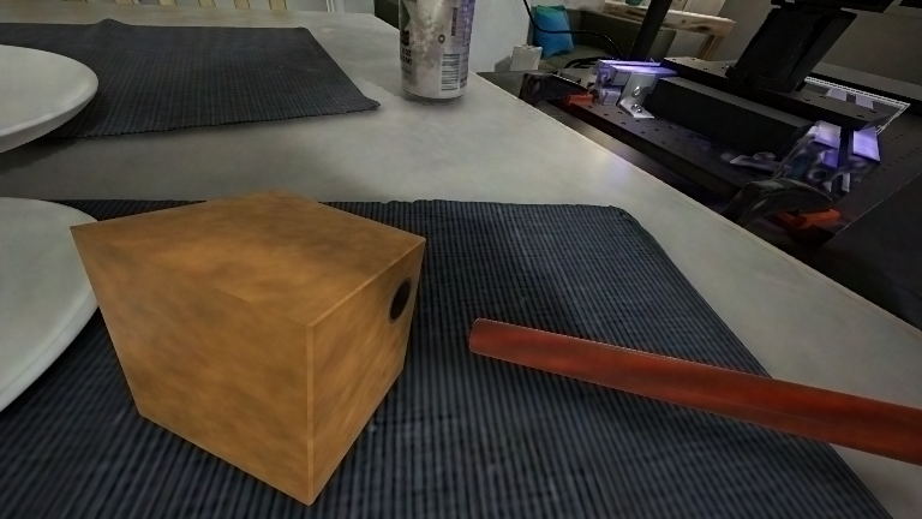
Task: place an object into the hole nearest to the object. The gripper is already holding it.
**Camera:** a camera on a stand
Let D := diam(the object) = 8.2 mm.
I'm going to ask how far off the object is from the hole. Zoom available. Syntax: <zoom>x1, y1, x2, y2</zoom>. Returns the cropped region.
<zoom>370, 160, 630, 420</zoom>
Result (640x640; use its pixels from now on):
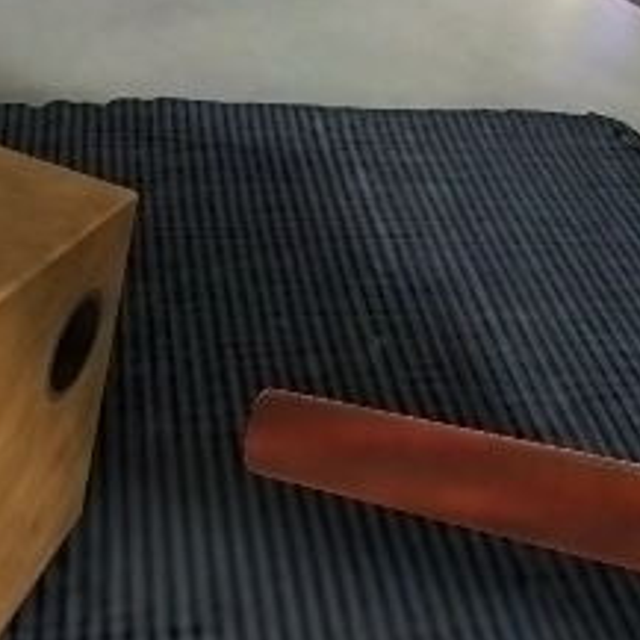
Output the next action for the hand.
Tilt the object's rear end 7° down in the image and 13° away from the camera, pivoting on its leading end. Move the object 1.4 mm up in the image and 1.8 mm away from the camera. Then slide it straight in.
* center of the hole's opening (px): [76, 345]
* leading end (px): [259, 429]
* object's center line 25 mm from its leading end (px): [533, 492]
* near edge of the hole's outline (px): [60, 338]
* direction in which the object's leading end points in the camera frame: [-0.92, -0.12, 0.37]
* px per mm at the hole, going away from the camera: 3.0
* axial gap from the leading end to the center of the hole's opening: 21.2 mm
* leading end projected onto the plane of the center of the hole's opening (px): [65, 356]
